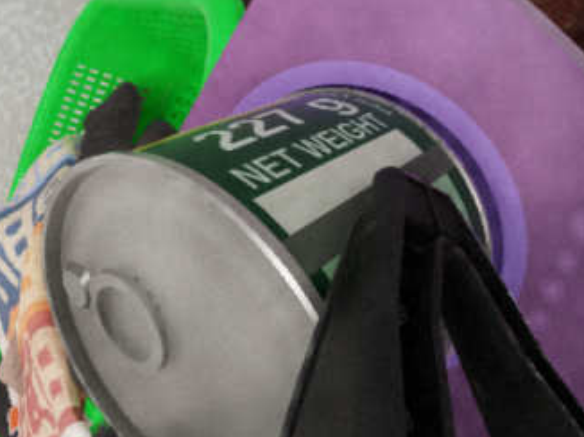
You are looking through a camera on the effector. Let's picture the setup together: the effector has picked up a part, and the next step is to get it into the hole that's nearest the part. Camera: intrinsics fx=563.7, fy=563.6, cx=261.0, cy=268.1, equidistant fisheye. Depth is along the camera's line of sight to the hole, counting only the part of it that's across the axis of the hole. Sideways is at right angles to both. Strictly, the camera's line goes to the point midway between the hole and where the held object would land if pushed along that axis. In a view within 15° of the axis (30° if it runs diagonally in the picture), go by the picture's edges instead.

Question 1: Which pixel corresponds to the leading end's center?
(345, 240)
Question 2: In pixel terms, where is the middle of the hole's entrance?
(350, 236)
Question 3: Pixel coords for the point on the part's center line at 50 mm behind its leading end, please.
(203, 342)
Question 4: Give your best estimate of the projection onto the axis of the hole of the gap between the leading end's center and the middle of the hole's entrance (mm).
8.7 mm
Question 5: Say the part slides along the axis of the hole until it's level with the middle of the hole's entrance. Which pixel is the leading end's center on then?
(359, 226)
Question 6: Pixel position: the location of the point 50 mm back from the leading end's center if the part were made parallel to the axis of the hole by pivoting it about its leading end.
(229, 360)
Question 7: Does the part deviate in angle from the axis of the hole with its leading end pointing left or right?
right
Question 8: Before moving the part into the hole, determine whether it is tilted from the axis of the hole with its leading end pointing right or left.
right
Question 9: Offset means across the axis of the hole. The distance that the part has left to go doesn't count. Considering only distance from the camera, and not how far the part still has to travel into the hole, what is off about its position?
It is too close to the camera
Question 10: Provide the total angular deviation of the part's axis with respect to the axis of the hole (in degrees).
7 degrees
